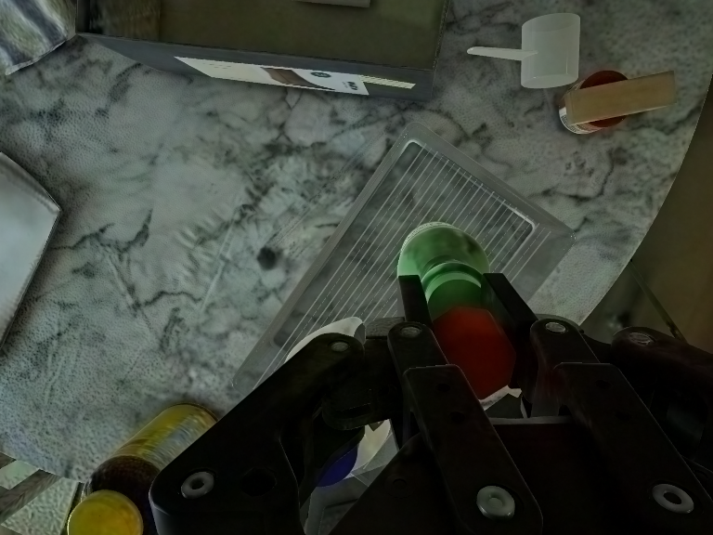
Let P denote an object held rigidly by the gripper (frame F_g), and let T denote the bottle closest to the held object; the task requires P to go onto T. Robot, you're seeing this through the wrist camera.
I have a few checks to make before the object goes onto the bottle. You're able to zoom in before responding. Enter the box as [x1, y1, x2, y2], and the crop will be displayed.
[370, 240, 540, 410]
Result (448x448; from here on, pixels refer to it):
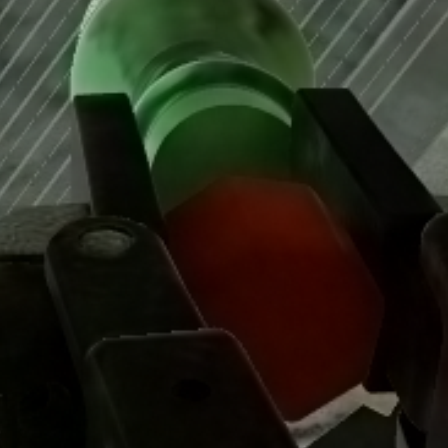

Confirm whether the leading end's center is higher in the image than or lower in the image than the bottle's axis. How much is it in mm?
4 mm lower

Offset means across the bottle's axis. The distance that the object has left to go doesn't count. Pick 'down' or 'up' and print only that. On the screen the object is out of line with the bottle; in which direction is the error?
down

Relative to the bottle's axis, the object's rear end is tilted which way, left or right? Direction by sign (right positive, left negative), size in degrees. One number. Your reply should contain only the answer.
7

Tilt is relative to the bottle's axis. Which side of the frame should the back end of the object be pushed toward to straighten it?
Left

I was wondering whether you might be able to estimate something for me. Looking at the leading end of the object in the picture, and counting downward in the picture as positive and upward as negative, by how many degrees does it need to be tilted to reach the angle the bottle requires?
+15°

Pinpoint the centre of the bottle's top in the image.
(232, 185)

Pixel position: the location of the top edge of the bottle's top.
(234, 103)

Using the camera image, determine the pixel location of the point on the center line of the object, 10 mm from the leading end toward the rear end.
(267, 318)

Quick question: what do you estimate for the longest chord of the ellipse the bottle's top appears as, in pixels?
168

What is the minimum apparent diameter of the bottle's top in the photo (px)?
160

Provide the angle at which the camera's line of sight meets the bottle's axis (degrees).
14

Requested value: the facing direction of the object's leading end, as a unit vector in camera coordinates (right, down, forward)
[-0.01, -0.39, 0.92]

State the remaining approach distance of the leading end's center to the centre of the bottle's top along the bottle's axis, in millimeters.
Unclear from nearly end-on: about 19 to 38 mm. A look from the side would settle it.

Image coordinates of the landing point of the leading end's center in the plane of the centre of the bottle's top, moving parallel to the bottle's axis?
(226, 214)

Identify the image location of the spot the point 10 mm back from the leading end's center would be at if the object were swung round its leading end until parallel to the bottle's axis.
(257, 295)
